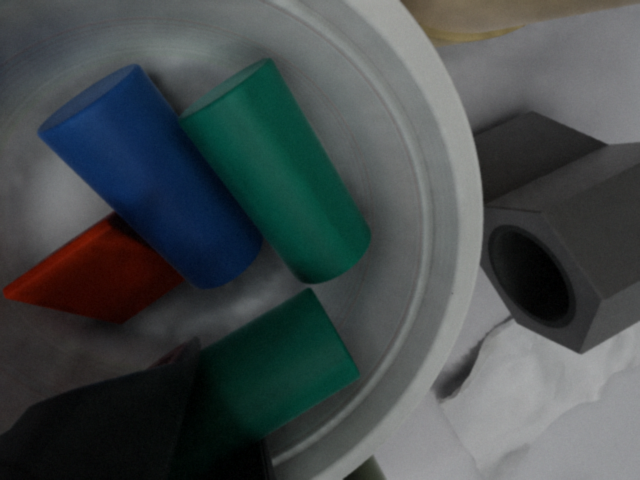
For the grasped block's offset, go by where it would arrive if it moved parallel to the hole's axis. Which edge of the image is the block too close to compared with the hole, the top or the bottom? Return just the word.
top

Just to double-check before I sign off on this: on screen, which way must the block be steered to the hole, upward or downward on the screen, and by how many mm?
Downward, 11.6 mm

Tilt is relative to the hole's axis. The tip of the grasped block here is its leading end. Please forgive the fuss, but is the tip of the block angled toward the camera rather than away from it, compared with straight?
Yes

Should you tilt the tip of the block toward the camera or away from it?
away

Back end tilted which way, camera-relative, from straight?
Away from the camera.

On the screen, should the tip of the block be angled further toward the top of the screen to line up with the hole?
No

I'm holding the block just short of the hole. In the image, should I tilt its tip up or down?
Down
